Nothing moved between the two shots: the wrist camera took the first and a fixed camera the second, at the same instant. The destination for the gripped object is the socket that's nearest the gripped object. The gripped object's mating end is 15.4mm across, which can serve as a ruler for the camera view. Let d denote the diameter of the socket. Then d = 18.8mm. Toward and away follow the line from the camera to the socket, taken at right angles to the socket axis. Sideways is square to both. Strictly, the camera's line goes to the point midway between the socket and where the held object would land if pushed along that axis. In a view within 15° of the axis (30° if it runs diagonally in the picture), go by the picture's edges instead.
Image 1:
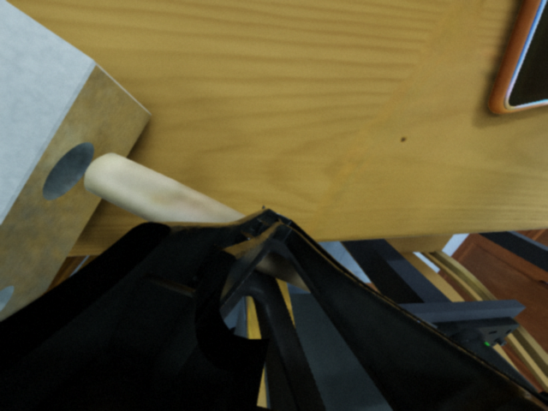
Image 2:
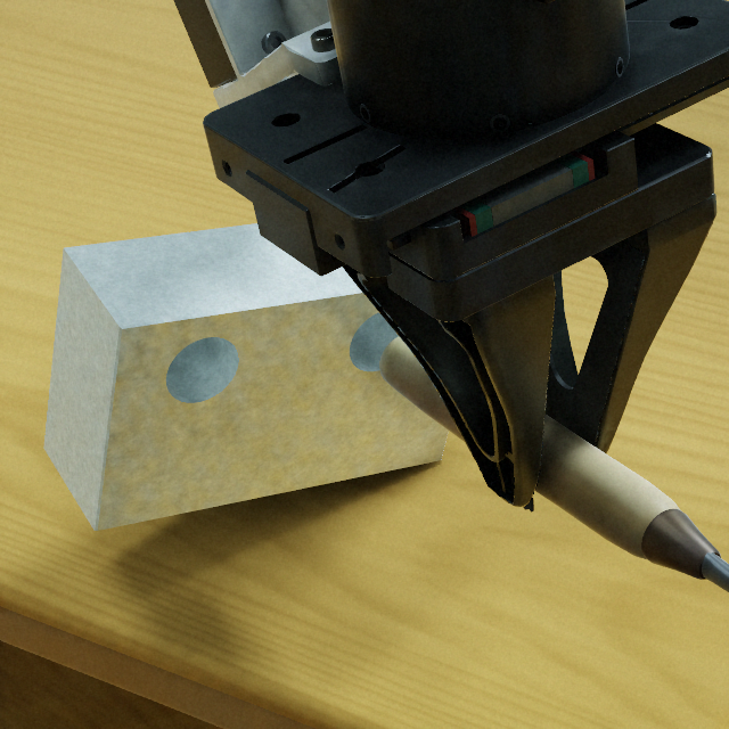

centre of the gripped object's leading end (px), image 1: [96, 169]
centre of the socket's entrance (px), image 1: [71, 170]
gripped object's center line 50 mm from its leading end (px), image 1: [243, 239]
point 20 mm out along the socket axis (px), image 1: [145, 204]
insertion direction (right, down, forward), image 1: [-0.77, -0.47, -0.43]
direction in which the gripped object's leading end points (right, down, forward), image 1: [-0.85, -0.46, -0.24]
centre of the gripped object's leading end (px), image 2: [397, 356]
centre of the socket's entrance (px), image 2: [382, 340]
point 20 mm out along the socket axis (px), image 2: [422, 386]
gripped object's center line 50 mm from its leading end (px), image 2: [519, 438]
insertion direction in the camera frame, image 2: [-0.48, -0.56, 0.68]
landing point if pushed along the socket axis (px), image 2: [390, 348]
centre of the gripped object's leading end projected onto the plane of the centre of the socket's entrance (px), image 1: [81, 162]
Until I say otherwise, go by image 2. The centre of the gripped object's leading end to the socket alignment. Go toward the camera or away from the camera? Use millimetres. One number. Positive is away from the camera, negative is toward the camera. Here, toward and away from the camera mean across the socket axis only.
-3.9
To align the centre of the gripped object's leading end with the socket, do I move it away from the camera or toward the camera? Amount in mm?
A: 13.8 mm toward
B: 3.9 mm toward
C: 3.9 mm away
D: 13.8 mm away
B
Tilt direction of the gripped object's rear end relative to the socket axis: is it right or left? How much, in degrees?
right, 10°
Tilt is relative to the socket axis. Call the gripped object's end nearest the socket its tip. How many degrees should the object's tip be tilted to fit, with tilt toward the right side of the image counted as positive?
10°
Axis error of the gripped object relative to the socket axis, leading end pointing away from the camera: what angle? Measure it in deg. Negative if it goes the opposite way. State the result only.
7
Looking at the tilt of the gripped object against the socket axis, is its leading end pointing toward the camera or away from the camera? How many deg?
away, 7°
